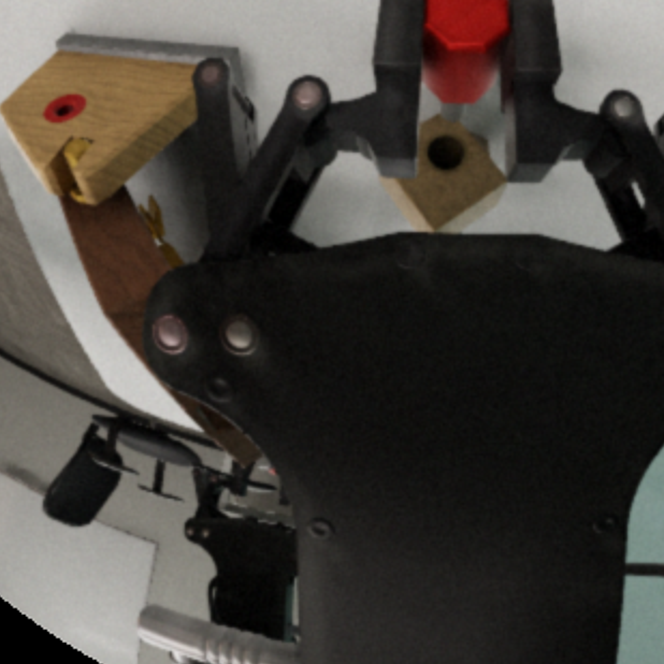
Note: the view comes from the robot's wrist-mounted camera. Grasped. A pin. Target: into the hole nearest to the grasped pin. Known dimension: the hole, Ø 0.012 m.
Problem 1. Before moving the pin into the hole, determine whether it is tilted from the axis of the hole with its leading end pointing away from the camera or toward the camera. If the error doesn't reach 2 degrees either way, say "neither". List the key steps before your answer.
If it were straight, the pin would be seen about 29° from end-on
It's seen about 19° from end-on
Its rear end leans 29 - 19 = 10° toward the camera, so its leading end points away from the camera
=> away

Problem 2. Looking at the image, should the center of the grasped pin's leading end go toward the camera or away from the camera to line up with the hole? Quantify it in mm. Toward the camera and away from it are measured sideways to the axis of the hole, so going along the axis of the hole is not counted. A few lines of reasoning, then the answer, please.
Leading end at (452, 111), hole at (446, 152)
Gap along the axis ≈ 28.2 mm
Pushed straight in, it lands at (445, 152)
Its miss has a component of 0.2 px away from the camera
Scale that way ≈ 2.82 px/mm
Offset = 0.2 / 2.82 = 0.1 mm
=> toward, 0.1 mm
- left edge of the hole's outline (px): (427, 149)
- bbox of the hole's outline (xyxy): [427, 135, 464, 169]
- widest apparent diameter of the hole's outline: 38 px
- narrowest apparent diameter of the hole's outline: 34 px
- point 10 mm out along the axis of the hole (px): (448, 139)
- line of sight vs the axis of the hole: 24 degrees
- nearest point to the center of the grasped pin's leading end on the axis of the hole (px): (452, 111)
